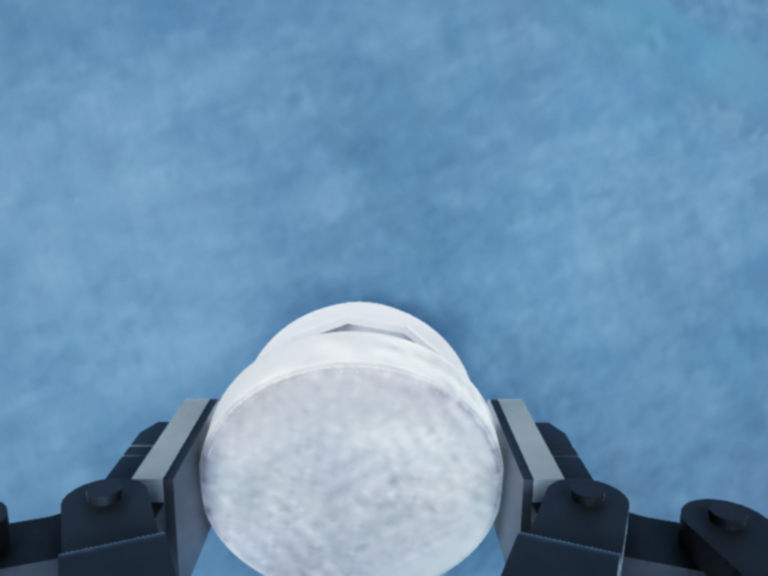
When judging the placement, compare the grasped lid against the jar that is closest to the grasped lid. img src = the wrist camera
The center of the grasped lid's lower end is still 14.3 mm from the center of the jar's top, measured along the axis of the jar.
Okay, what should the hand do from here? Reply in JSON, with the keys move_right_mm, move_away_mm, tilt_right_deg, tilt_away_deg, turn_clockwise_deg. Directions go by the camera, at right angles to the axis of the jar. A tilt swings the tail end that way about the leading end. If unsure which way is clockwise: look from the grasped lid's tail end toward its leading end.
{"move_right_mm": 0.7, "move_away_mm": 0.0, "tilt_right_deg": -1, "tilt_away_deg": -22, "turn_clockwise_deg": 0}

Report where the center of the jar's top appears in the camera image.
(357,431)

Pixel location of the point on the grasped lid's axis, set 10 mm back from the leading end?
(352,487)

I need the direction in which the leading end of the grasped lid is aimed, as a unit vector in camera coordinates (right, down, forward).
[-0.01, -0.45, 0.89]

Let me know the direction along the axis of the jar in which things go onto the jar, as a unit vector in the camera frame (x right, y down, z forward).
[-0.02, -0.09, 1.00]

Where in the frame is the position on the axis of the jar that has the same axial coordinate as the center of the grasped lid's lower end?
(356,452)

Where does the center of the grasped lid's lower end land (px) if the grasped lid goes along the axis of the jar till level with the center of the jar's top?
(354,431)

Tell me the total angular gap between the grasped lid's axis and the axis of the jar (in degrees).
22°
